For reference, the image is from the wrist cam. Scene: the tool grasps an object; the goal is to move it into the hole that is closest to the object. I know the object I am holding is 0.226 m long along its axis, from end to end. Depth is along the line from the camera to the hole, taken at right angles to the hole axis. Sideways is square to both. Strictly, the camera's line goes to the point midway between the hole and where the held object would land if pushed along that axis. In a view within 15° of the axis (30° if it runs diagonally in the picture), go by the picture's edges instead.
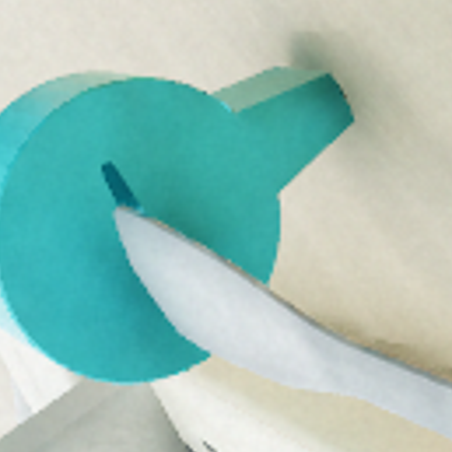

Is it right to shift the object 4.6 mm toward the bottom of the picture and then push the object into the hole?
No. That move goes the wrong way. Tilt the object's rear end 3.8° nearer to the camera, pivoting on its leading end. Shift the object 4.6 mm toward the top of the picture. Then push it straight in.
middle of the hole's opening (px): (143, 230)
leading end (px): (136, 263)
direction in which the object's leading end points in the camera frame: [-0.51, -0.03, 0.86]
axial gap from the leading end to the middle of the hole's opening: 3.0 mm
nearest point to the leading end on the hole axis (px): (150, 233)
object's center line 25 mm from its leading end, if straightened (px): (202, 289)
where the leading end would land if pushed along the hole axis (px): (129, 260)
